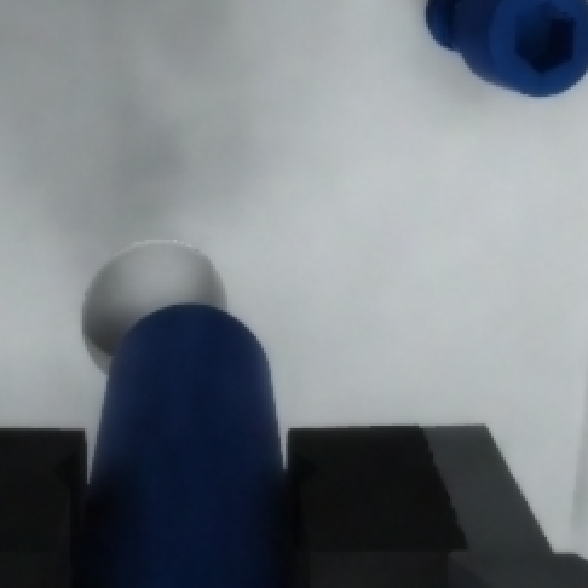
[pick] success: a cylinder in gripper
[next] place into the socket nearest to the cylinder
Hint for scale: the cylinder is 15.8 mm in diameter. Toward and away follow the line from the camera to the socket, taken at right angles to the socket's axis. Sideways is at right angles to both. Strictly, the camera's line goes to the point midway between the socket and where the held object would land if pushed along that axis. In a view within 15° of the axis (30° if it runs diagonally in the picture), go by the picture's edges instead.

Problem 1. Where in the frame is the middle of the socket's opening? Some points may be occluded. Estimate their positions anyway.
(155, 314)
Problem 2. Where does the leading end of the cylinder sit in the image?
(189, 382)
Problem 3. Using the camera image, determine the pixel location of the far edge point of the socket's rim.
(187, 379)
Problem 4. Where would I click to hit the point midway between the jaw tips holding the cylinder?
(187, 508)
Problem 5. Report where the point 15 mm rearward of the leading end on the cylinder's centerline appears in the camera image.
(188, 467)
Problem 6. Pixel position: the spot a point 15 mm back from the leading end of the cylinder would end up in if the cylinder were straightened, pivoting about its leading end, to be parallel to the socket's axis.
(227, 459)
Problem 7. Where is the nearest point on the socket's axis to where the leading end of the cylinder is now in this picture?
(189, 382)
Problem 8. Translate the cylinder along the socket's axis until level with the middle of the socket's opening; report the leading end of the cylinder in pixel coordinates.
(156, 314)
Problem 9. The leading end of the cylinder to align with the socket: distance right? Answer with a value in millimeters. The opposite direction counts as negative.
0.0
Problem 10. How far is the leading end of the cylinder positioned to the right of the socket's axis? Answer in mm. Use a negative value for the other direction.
0.0
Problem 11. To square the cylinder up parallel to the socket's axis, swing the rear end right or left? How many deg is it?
right, 12.2°
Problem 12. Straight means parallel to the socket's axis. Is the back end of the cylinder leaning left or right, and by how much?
Left, 12.2°
